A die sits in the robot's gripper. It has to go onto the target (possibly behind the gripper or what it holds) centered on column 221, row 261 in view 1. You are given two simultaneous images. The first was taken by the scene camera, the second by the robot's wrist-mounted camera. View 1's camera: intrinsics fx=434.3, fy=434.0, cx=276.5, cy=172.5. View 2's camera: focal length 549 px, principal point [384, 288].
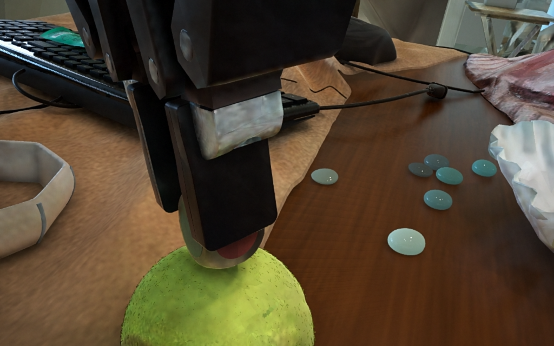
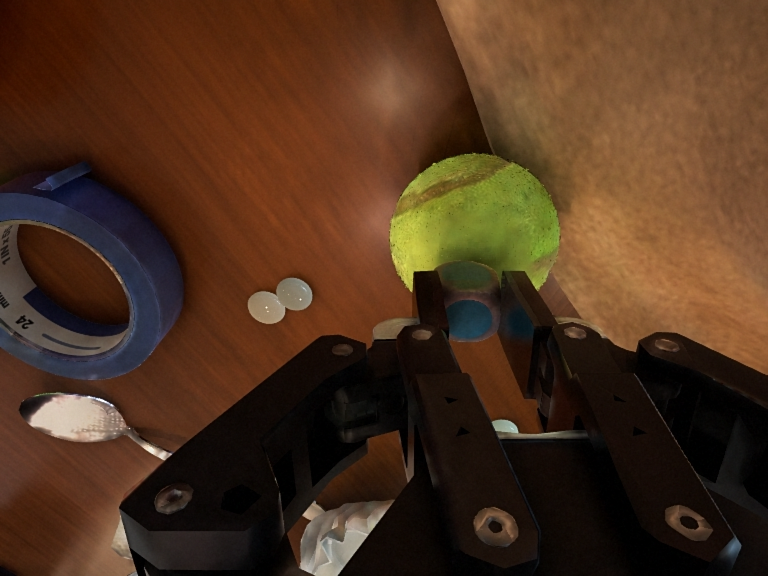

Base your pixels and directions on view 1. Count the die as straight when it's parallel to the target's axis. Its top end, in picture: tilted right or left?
left

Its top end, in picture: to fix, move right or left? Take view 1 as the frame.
right

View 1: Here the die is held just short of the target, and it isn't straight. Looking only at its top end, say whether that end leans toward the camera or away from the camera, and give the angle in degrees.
Away from the camera, 8°

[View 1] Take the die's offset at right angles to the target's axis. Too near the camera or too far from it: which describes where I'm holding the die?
Too near the camera.
